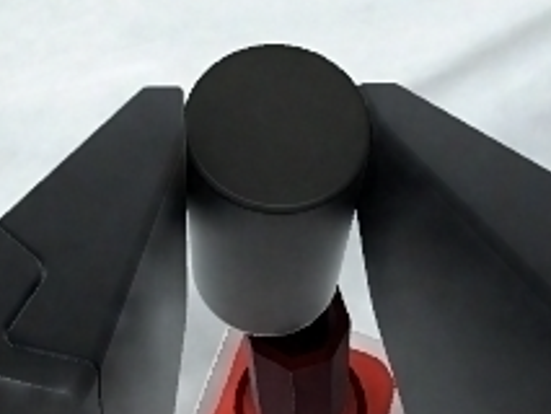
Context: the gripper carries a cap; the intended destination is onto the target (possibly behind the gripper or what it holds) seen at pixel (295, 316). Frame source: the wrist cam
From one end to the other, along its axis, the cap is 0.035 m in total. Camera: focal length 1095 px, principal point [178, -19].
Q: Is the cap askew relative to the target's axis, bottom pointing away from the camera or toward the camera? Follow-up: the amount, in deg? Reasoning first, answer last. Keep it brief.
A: If it were straight, the cap would be seen about 25° from end-on
It's seen about 21° from end-on
Its top leans 25 - 21 = 4° toward the camera, so its bottom points away from the camera
Answer: away, 4 degrees
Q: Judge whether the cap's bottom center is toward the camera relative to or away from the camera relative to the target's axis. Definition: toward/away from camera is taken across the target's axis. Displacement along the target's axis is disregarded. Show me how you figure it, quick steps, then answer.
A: Bottom at [265, 263], target at [295, 316]
Gap along the axis ≈ 6.2 mm
Pushed straight on, it lands at [267, 285]
Its miss has a component of 32.0 px away from the camera
Scale that way ≈ 8.2 px/mm
Offset = 32.0 / 8.2 = 3.9 mm
Answer: away
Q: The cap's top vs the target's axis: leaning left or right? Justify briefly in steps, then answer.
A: Bottom at [265, 263]
30 mm back along its center line: [274, 145]
If it were straight, that would be at [252, 124]
The difference has a component of 21.2 px right
At about 10.86 px/mm, that's 21.2 / 10.86 = 2.0 mm
Its top leans asin(2.0 / 30) = 4° that way, so its bottom points left
Answer: right
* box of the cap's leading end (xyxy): [191, 194, 338, 337]
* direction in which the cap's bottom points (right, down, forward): [0.04, 0.57, 0.82]
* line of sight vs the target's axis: 22 degrees
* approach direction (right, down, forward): [0.10, 0.63, 0.77]
